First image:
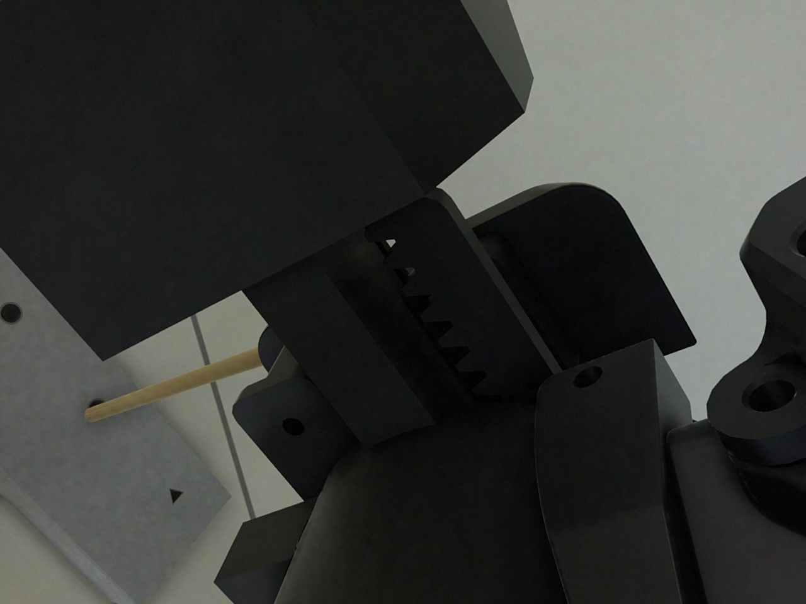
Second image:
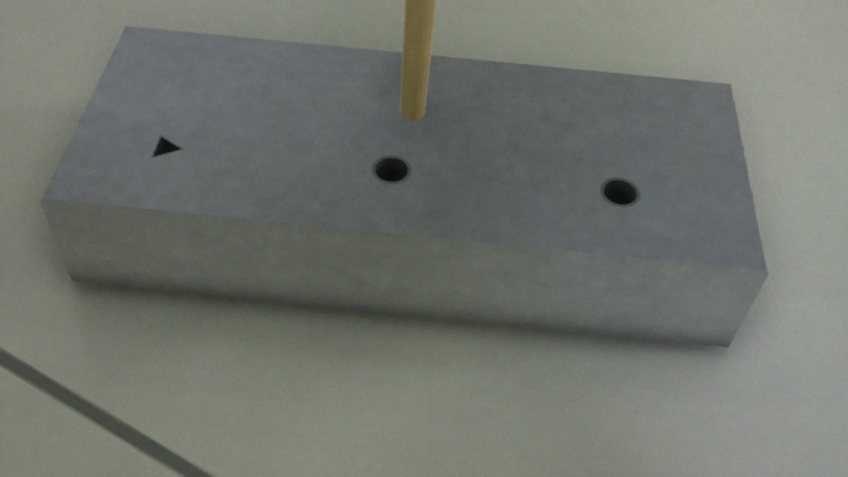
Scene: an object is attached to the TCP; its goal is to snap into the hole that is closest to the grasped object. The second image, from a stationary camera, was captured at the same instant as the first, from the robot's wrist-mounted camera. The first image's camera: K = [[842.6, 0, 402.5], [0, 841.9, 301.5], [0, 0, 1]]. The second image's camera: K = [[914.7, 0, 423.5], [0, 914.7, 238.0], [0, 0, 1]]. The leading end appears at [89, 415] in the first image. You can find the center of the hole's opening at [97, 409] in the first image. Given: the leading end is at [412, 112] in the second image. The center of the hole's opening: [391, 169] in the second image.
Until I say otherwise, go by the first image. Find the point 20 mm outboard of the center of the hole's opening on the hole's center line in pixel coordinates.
[122, 407]
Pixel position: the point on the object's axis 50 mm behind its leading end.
[177, 385]
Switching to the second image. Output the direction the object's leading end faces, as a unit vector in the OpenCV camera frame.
[-0.06, 0.47, 0.88]
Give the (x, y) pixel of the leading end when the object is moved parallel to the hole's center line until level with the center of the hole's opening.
[410, 147]
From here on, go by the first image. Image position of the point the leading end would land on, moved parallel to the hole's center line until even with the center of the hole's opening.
[78, 416]
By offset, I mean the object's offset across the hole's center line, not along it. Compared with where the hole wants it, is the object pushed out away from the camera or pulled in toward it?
Pulled in
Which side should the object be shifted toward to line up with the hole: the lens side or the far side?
the far side
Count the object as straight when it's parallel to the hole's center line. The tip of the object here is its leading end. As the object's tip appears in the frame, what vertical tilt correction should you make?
Tip tilted up
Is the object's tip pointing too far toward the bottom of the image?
Yes
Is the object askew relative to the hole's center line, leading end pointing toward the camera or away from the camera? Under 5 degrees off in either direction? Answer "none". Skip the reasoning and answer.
toward
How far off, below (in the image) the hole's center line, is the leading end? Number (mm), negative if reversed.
+2
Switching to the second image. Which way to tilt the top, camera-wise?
Away from the camera.
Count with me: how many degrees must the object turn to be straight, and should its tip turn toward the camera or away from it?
12 degrees, toward the camera.
